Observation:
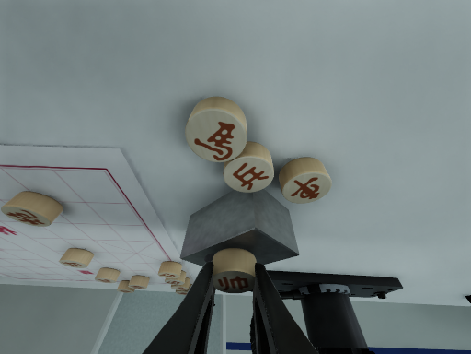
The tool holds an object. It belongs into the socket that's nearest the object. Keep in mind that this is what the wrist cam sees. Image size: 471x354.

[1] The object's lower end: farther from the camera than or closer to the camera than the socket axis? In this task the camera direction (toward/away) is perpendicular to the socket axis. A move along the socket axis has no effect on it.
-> closer
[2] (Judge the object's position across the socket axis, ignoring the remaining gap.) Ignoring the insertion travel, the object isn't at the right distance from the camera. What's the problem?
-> It's too close to the camera.
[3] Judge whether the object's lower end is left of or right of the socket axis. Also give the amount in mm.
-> right, 4.5 mm
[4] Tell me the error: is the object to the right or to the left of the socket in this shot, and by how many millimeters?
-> To the right, 4.5 millimeters
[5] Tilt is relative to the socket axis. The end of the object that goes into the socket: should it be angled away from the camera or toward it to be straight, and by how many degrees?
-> Toward the camera, 10°
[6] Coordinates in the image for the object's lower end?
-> [234, 259]
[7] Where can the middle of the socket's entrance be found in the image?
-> [226, 260]
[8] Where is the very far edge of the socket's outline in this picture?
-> [226, 267]
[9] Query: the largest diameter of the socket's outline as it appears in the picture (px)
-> 45 px
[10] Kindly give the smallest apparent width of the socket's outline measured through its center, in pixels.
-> 16 px
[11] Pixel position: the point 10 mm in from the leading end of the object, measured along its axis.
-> [233, 278]
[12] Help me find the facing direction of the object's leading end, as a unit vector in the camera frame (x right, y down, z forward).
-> [0.02, -0.56, 0.83]
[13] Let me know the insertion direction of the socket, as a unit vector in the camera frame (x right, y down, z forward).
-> [0.02, -0.70, 0.71]
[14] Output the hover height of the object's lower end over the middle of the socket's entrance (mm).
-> 4.0 mm
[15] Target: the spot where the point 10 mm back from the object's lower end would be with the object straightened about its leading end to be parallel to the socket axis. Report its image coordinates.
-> [233, 279]
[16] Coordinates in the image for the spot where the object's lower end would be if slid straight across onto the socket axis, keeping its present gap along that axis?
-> [226, 267]
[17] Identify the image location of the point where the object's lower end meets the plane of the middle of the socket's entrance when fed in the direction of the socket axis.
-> [234, 252]
